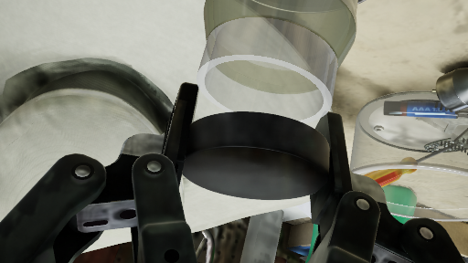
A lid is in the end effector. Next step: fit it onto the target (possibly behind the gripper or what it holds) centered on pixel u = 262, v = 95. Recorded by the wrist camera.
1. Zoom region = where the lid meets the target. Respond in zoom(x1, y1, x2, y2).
zoom(170, 0, 410, 240)
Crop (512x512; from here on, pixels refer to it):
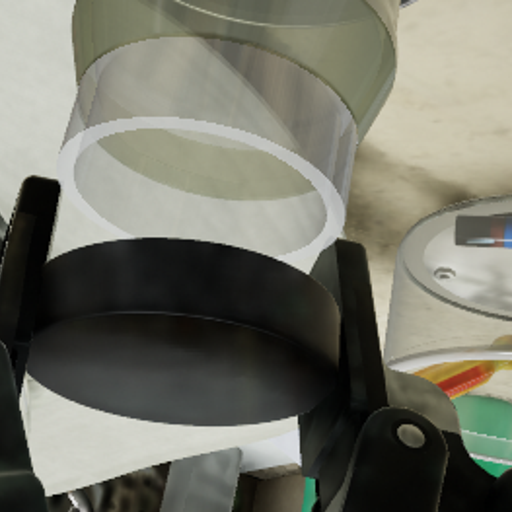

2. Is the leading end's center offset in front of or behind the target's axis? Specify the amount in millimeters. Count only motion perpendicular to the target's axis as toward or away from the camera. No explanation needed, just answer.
Behind, 25.7 mm

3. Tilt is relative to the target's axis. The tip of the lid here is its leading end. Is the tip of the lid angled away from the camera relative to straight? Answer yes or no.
yes

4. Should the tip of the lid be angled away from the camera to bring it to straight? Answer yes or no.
no

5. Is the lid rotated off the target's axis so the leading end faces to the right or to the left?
Left

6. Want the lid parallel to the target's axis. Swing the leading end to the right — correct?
Yes
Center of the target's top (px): (197, 203)
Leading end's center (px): (181, 312)
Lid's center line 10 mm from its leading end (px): (176, 370)
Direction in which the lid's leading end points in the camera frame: [0.11, -0.89, 0.44]
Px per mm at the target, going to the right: 7.2
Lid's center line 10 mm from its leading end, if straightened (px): (167, 370)
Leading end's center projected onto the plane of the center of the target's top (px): (189, 276)
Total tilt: 8°
